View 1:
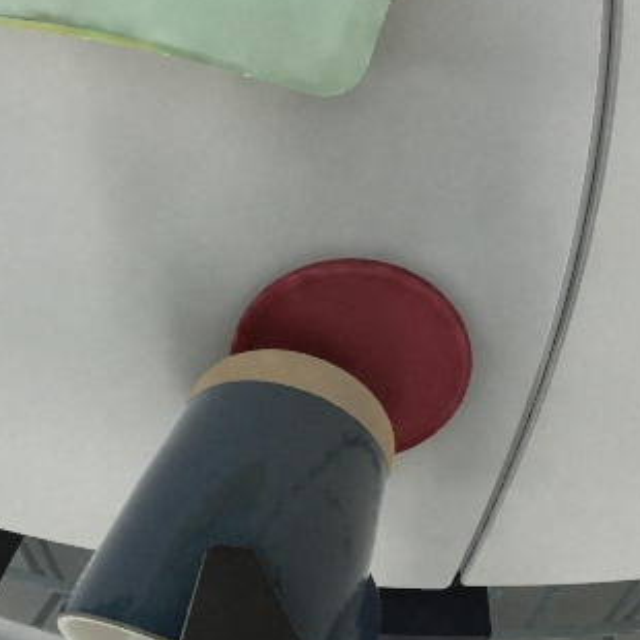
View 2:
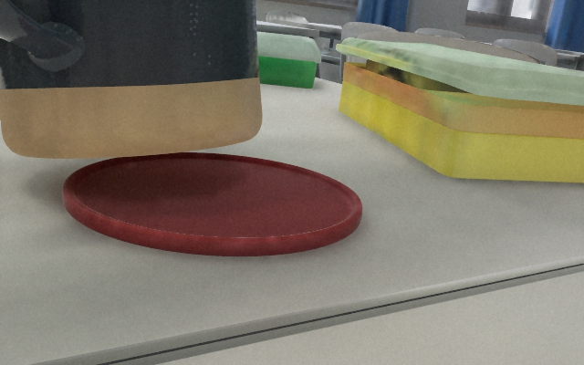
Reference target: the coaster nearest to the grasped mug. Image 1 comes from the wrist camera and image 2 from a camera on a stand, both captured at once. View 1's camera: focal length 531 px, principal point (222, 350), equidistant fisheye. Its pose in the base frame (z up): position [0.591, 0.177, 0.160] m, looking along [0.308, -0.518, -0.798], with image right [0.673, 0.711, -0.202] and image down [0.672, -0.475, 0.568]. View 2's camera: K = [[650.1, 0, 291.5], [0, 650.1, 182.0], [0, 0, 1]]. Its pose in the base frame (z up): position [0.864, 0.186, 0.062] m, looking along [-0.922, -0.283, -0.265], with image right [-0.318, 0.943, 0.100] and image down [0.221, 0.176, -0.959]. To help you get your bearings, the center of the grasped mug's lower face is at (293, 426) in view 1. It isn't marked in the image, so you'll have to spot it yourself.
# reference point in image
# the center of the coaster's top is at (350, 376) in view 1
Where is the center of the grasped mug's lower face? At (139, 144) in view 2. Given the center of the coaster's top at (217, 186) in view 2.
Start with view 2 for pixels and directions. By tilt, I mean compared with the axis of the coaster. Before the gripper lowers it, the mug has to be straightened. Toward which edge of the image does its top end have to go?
Right
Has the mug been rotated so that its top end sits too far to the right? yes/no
no
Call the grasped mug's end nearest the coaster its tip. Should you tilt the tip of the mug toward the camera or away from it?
away
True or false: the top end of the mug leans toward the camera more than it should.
False
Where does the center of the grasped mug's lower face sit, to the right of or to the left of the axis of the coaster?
Left
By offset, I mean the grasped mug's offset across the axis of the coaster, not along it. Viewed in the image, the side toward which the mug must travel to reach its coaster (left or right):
Right
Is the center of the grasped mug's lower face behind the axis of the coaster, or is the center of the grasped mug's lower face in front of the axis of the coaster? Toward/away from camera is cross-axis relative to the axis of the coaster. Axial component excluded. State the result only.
Behind
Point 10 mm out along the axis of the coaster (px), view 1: (350, 393)
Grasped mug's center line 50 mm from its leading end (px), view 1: (249, 536)
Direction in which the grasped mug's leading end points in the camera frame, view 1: [0.36, -0.60, 0.71]
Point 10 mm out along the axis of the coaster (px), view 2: (219, 155)
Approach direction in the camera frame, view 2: [-0.10, 0.96, 0.26]
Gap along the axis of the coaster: 9.3 mm
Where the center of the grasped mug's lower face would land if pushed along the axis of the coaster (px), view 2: (138, 172)
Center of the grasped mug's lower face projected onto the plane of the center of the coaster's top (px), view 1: (295, 410)
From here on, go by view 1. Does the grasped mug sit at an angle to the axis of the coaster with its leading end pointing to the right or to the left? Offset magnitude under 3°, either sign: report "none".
Right
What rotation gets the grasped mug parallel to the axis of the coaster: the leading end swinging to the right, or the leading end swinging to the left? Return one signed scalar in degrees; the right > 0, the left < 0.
-10
